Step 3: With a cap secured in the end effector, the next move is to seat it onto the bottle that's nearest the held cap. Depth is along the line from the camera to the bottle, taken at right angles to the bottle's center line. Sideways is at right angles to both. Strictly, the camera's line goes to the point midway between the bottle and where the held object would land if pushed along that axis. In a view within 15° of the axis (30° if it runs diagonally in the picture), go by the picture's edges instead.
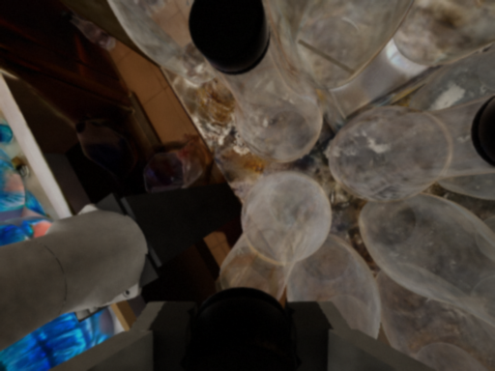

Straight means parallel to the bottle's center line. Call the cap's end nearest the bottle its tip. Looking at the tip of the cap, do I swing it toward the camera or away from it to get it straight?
Away
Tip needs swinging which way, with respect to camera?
Away from the camera.
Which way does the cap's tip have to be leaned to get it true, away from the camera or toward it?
Away
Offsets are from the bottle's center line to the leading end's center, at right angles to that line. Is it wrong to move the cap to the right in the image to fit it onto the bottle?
Yes
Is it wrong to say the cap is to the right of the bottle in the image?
No
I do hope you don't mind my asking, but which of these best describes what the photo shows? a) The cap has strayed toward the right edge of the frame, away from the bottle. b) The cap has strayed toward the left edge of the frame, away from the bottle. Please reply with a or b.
a
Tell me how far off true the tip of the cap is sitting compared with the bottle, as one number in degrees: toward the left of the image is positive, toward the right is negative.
19°
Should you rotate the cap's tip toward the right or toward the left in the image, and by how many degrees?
Toward the right, 19°
